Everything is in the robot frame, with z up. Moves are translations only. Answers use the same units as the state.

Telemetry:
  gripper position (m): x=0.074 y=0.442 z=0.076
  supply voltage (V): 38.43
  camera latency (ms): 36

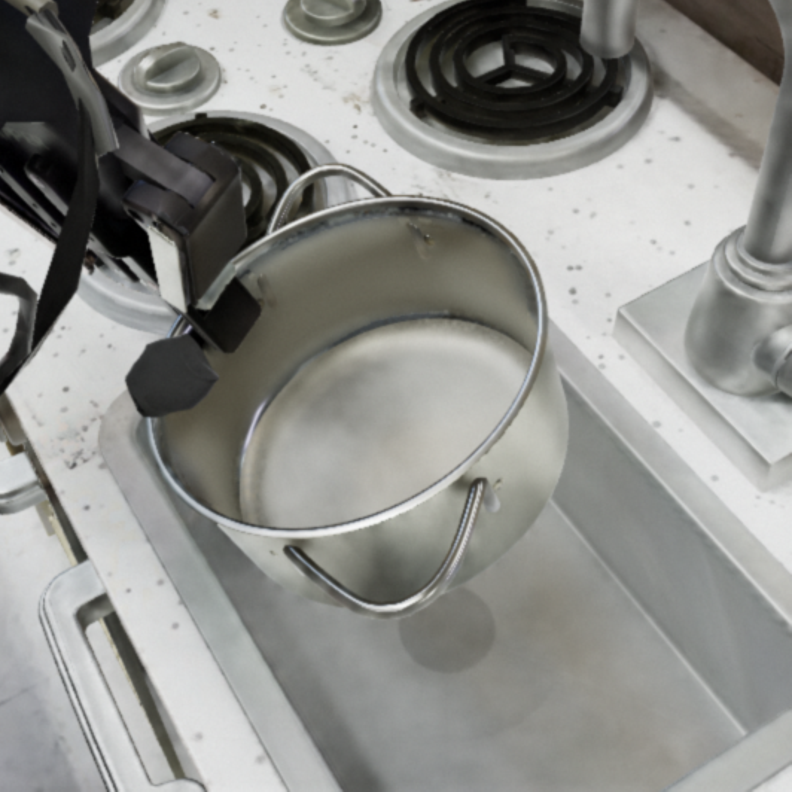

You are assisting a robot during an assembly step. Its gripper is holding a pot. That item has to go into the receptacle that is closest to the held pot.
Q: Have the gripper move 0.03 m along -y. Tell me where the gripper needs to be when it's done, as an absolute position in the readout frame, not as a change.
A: x=0.074 y=0.412 z=0.076
